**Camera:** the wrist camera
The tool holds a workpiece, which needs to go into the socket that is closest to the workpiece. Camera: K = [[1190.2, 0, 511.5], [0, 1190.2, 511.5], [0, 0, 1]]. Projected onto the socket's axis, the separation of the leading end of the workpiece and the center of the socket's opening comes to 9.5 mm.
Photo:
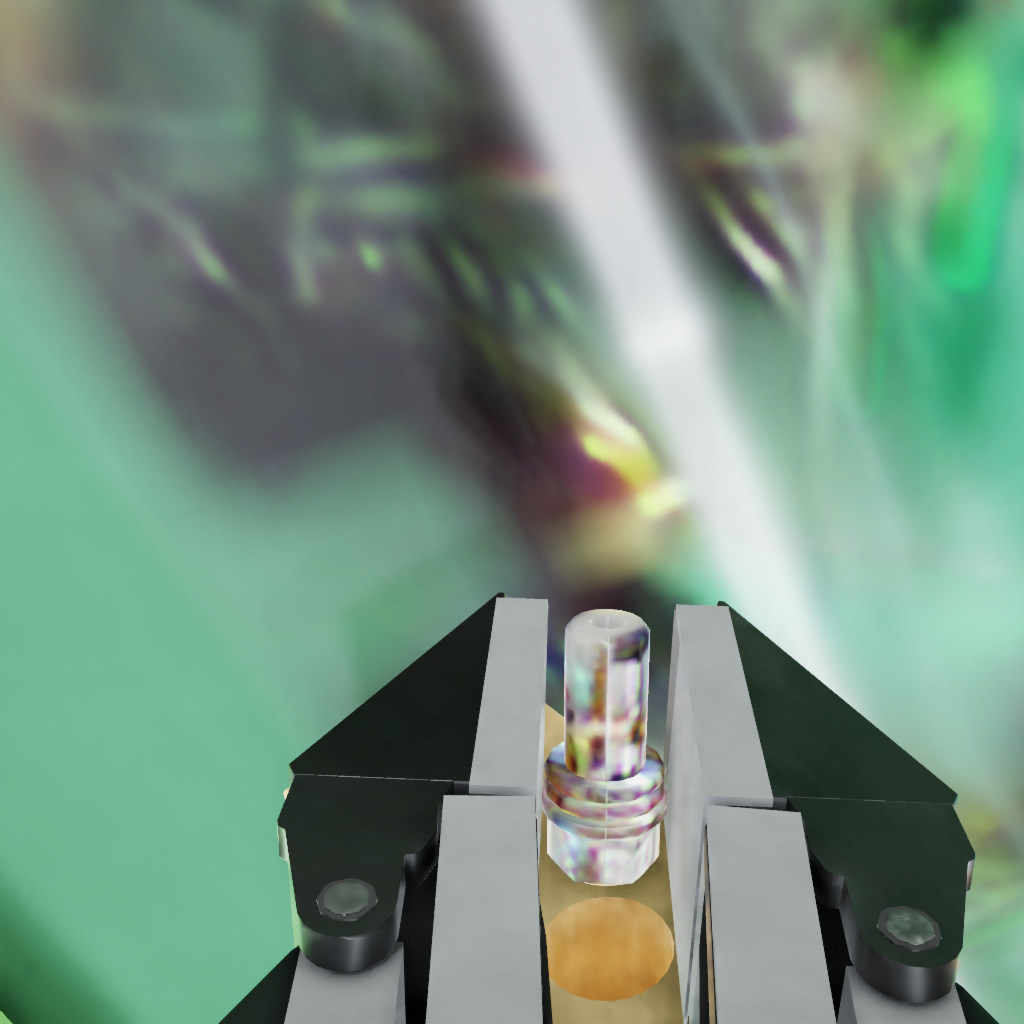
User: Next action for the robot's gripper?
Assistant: Swing the workpiece's rear end 5° left and 10° closer to the camera, pivoting on its leading end. Shift the workpiece 4.6 mm closer to the camera. Then push it straight in.
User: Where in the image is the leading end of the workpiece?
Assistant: (602, 859)
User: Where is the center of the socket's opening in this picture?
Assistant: (606, 946)
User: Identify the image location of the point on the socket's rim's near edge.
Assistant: (611, 1001)
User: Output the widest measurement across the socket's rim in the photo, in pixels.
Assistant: 134 px
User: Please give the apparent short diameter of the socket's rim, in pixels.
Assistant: 104 px
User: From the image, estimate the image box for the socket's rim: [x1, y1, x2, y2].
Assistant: [540, 896, 674, 1001]
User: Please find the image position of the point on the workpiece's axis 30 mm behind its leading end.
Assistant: (607, 630)
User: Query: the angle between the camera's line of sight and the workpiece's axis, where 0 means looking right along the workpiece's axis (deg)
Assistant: 57°
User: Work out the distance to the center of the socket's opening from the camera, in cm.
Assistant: 15.4 cm
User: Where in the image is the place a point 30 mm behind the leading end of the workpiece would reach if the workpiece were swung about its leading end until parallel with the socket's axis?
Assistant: (585, 653)
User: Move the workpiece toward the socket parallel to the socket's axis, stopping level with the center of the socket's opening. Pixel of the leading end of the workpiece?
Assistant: (607, 917)
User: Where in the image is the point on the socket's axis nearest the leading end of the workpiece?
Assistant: (601, 888)
